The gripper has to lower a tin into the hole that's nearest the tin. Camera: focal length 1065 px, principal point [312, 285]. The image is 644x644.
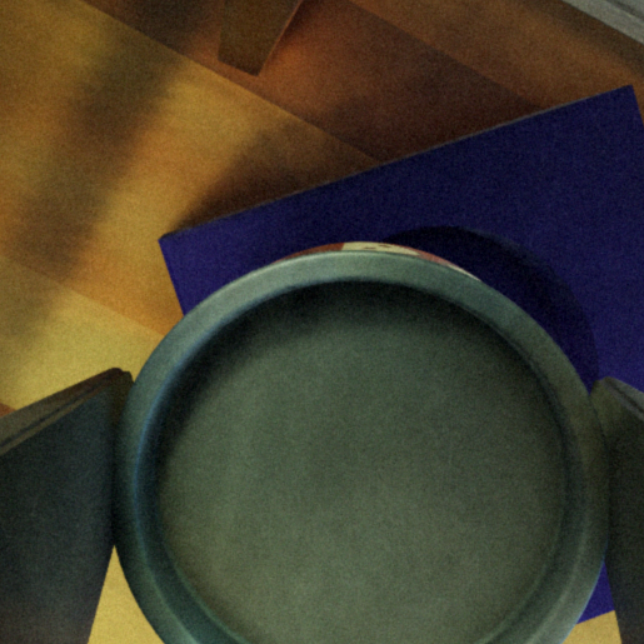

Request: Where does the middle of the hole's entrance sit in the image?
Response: [444, 386]
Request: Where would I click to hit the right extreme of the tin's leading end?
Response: [558, 439]
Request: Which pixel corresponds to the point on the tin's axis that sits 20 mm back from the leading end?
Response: [358, 472]
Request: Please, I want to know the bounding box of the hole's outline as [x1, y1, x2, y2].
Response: [284, 226, 598, 542]
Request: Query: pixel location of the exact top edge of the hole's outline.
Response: [445, 225]
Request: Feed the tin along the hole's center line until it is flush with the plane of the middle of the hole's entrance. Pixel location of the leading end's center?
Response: [332, 394]
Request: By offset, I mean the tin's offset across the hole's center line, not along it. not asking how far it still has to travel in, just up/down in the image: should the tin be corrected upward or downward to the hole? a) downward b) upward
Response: b
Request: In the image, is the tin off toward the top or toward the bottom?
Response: Bottom
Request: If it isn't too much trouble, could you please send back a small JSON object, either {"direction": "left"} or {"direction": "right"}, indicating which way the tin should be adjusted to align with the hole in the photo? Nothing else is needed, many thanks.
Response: {"direction": "right"}
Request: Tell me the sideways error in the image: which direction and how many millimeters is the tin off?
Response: Left, 22.3 mm
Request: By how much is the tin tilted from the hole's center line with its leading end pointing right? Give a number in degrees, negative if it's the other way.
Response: 10
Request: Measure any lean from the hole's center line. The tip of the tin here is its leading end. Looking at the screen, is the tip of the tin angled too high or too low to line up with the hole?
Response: Too high
